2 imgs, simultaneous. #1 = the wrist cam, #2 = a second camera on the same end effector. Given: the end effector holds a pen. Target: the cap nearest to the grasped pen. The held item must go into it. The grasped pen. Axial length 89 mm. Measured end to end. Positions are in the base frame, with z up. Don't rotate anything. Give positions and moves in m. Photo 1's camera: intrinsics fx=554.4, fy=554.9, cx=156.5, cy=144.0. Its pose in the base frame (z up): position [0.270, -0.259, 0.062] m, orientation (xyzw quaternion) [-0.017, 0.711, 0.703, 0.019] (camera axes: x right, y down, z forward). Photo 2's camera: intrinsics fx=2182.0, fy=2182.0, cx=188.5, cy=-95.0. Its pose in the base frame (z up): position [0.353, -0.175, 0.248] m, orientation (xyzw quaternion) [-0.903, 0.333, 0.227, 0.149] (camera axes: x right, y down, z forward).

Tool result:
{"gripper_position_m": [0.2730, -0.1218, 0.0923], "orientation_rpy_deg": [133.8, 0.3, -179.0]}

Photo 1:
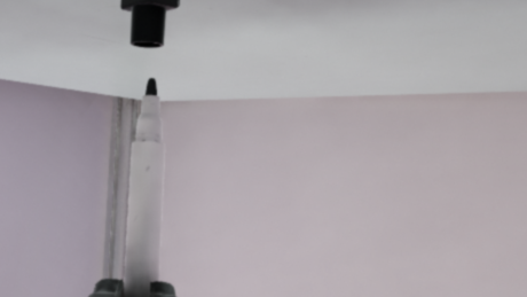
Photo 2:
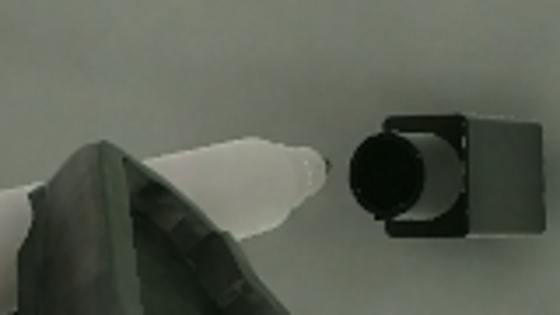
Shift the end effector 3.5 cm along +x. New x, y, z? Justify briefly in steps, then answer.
Now at [0.2730, -0.1218, 0.0923]
Move by [0.0350, 0.0000, 0.0000]
x: 0.2730 + 0.0350 = 0.3080
y: -0.1218 + 0.0000 = -0.1218
z: 0.0923 + 0.0000 = 0.0923
Final answer: [0.3080, -0.1218, 0.0923]
